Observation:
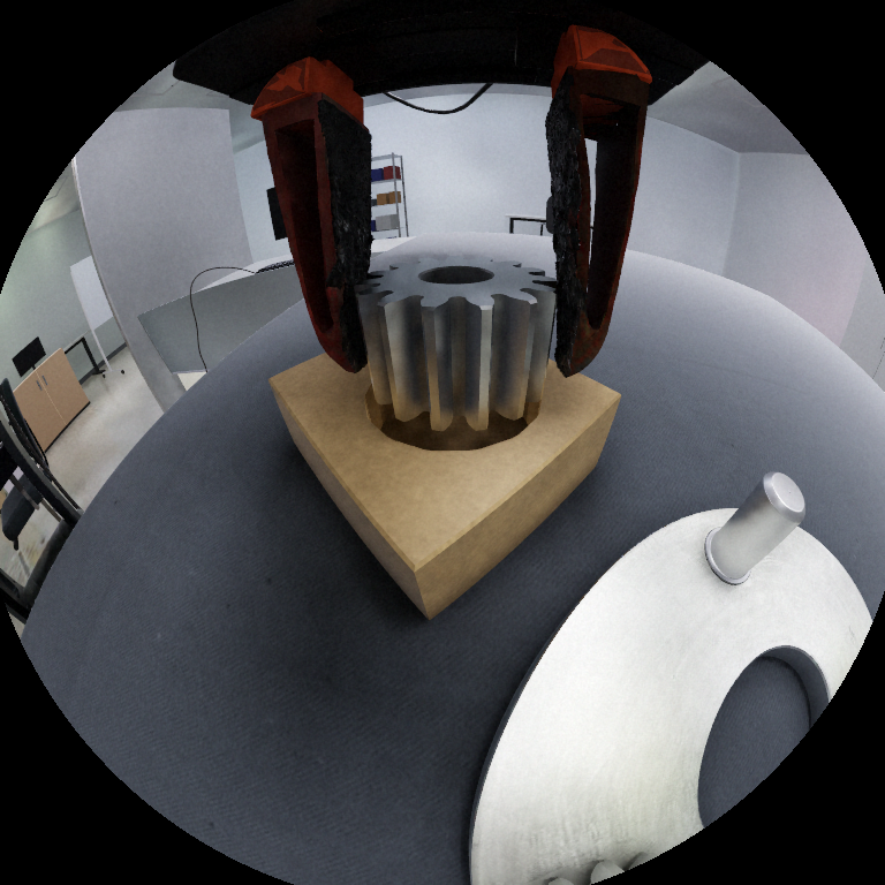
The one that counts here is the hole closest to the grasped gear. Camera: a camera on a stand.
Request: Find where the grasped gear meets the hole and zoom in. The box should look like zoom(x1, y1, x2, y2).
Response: zoom(240, 180, 590, 530)
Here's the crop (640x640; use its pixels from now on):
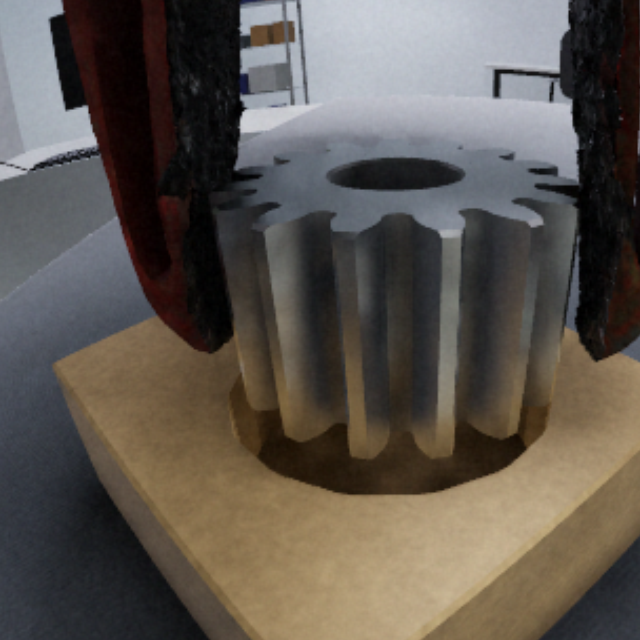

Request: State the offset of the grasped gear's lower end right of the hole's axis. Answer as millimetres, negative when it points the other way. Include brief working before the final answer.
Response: Leading end at (399, 357), hole at (389, 382)
Gap along the axis ≈ 2.1 mm
Pushed straight in, it lands at (399, 370)
Its miss has a component of 10.5 px right
Scale that way ≈ 7.46 px/mm
Offset = 10.5 / 7.46 = 1.4 mm
=> 1.4

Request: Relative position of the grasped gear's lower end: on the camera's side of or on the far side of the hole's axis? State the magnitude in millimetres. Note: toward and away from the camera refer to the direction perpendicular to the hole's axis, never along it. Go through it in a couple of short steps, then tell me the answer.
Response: Leading end at (399, 357), hole at (389, 382)
Gap along the axis ≈ 2.1 mm
Pushed straight in, it lands at (399, 370)
Its miss has a component of 11.8 px away from the camera
Scale that way ≈ 4.02 px/mm
Offset = 11.8 / 4.02 = 2.9 mm
=> far side, 2.9 mm

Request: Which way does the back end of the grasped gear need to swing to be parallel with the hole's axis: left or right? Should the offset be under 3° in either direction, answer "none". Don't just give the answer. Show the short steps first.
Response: Leading end at (399, 357)
20 mm back along its center line: (396, 214)
If it were straight, that would be at (395, 213)
The difference has a component of 0.9 px right
At about 8.57 px/mm, that's 0.9 / 8.57 = 0.1 mm
Its back end leans asin(0.1 / 20) = 0° that way
=> none
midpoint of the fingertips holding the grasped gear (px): (400, 332)
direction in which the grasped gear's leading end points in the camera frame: [0.04, 0.72, 0.70]
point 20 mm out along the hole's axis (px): (384, 238)
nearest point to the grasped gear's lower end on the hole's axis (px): (389, 368)
